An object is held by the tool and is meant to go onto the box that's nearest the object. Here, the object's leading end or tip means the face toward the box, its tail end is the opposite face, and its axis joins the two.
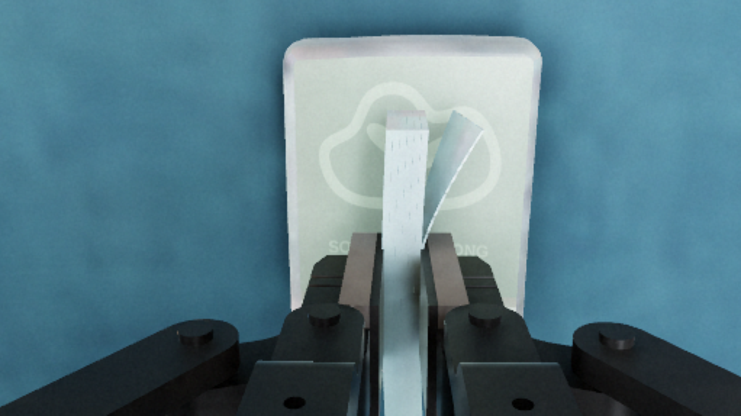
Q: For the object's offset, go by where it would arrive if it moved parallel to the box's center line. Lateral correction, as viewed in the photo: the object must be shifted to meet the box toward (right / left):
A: Right
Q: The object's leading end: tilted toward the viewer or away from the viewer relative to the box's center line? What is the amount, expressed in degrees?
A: 1.4° away
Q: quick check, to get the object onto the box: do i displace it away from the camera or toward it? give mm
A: toward the camera, 11.0 mm
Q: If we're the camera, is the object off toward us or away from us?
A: away from us
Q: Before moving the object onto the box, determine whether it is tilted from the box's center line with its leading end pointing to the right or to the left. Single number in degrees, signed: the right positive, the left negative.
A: 1.3
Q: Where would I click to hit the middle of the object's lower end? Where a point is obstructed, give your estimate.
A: (411, 277)
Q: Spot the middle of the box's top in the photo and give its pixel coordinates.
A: (411, 224)
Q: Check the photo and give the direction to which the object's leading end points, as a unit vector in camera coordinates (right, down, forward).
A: [0.01, -0.25, 0.97]
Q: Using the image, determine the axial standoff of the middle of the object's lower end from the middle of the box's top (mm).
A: 3.4
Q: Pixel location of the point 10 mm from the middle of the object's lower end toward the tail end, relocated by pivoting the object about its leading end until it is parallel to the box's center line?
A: (413, 298)
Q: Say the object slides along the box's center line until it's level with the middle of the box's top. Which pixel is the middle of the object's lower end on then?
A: (410, 270)
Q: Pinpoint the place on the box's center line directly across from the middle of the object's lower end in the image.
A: (412, 229)
